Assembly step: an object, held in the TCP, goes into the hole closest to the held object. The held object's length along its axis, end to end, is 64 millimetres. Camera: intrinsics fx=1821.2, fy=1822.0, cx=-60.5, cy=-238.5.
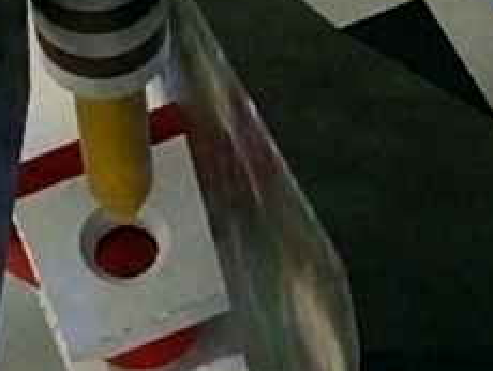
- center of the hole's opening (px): [123, 242]
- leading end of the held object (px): [124, 212]
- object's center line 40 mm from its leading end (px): [100, 19]
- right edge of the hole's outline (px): [163, 236]
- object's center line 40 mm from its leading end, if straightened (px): [95, 38]
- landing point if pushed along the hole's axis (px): [132, 261]

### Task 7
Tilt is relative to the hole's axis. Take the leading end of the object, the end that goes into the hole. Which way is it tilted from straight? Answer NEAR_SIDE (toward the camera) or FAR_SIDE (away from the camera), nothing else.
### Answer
NEAR_SIDE

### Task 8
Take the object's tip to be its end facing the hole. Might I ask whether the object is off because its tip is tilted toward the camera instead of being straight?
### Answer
Yes

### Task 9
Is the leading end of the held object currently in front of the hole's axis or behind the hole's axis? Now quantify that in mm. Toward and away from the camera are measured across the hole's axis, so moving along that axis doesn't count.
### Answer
in front, 2.7 mm

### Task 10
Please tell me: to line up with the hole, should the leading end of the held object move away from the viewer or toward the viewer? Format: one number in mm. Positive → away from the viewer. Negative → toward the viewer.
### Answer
2.7

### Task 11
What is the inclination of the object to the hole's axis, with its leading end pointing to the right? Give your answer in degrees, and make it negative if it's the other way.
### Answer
-1.2
